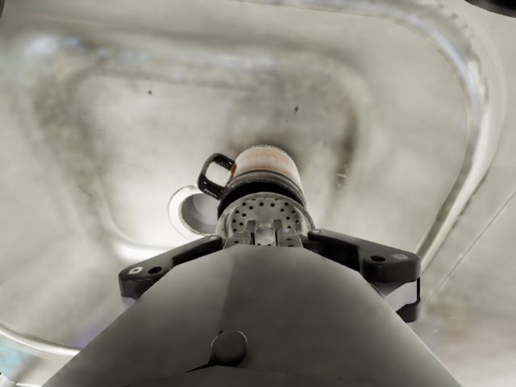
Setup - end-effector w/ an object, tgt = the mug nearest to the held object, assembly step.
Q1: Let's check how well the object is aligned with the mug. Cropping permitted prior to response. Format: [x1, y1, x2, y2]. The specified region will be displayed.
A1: [180, 100, 380, 300]
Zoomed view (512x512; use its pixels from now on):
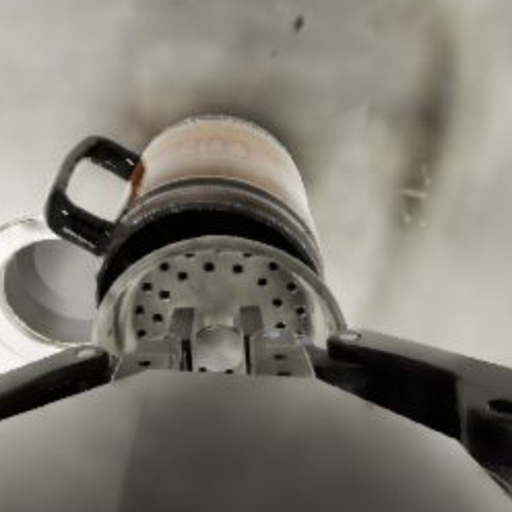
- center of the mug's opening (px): (209, 309)
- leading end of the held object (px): (219, 321)
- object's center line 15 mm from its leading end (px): (218, 345)
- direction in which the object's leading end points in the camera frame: [0.05, -0.40, 0.92]
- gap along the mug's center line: 6.5 mm
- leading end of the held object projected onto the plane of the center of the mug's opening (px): (219, 310)
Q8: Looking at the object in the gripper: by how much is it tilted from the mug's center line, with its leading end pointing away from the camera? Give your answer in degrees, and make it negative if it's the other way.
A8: 5
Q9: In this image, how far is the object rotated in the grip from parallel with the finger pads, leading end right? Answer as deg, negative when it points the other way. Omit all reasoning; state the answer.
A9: 2
